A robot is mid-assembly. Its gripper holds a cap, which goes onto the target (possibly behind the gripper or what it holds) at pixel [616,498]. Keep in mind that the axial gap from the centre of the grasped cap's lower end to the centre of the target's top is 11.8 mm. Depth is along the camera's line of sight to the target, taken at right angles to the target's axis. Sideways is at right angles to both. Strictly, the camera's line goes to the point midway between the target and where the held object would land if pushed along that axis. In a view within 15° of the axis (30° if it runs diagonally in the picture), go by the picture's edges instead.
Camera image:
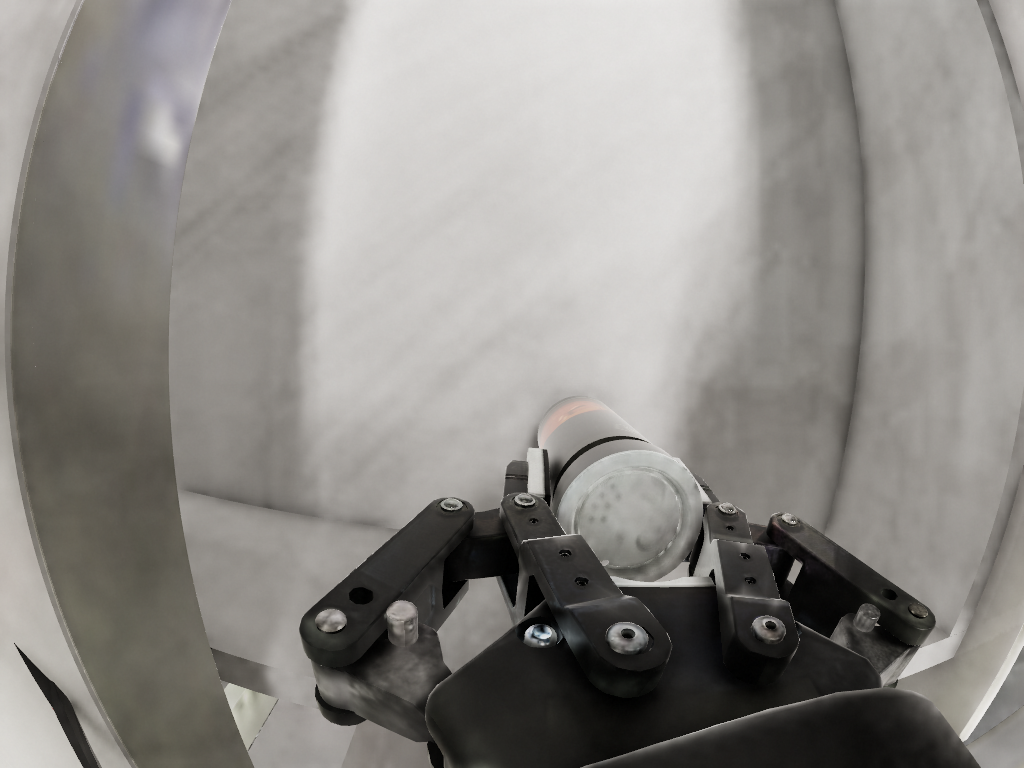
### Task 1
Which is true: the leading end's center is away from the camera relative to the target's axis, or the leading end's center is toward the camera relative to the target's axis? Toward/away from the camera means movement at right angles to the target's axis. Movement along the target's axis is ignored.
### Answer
toward
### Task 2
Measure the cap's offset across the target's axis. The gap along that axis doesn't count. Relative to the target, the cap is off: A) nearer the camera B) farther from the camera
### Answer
A
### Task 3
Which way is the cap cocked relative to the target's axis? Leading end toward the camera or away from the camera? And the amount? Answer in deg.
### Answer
away, 0.7°
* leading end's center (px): (622, 507)
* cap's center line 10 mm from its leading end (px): (629, 520)
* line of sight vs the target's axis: 24.9°
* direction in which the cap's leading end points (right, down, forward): [0.02, -0.12, 0.99]
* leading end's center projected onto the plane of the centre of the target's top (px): (613, 492)
